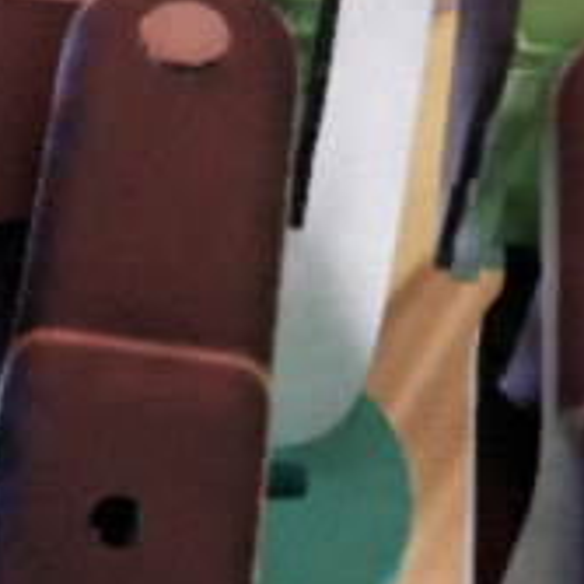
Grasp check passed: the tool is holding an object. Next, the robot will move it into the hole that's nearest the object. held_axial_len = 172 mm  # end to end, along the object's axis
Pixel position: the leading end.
(261, 441)

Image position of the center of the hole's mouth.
(198, 473)

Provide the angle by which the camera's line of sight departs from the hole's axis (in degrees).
39

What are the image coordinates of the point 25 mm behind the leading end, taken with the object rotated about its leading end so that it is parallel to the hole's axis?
(300, 250)

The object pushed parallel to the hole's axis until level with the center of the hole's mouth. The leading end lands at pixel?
(259, 449)

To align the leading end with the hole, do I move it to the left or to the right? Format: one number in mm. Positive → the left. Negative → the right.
5.0

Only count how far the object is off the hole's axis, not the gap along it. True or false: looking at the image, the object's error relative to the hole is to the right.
True

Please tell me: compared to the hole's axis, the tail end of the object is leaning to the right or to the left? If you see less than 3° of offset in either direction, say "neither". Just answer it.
neither

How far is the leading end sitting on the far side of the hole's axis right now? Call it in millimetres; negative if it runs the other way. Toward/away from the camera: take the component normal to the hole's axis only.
4.1

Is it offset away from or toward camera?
Away

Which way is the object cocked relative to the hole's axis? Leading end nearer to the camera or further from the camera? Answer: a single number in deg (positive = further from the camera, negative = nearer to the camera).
5
